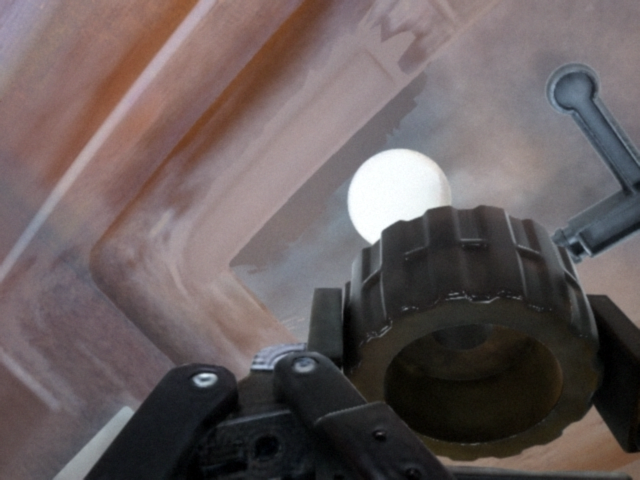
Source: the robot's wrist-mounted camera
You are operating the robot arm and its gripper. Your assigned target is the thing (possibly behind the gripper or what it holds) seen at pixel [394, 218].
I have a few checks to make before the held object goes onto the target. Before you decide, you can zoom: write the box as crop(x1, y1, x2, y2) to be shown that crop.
crop(190, 90, 580, 480)
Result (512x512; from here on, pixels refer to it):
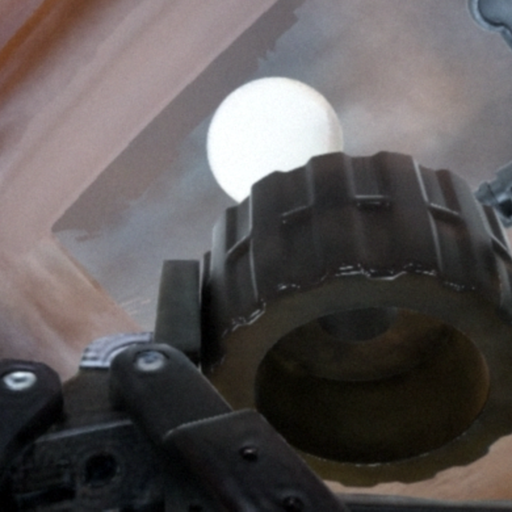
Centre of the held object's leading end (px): (350, 273)
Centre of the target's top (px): (269, 168)
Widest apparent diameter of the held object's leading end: 305 px
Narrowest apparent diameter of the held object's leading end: 227 px
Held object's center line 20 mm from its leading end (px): (361, 343)
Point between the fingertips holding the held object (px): (343, 301)
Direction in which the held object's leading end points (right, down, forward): [0.08, -0.58, 0.81]
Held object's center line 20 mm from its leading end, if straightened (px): (351, 323)
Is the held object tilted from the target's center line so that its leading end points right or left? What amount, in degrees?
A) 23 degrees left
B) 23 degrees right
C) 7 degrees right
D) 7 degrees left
D
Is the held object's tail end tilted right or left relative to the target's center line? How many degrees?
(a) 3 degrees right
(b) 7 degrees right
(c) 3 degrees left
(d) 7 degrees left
b
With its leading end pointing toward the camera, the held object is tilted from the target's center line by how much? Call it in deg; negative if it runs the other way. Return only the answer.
+13
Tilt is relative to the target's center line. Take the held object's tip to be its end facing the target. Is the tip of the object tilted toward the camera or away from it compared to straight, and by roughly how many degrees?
Toward the camera, 13°
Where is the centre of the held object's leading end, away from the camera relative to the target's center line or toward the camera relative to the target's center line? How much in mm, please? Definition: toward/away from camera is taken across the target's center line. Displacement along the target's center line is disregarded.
Away, 6.2 mm
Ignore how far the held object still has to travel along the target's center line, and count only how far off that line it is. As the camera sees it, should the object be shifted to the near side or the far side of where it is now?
the near side
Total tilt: 14 degrees
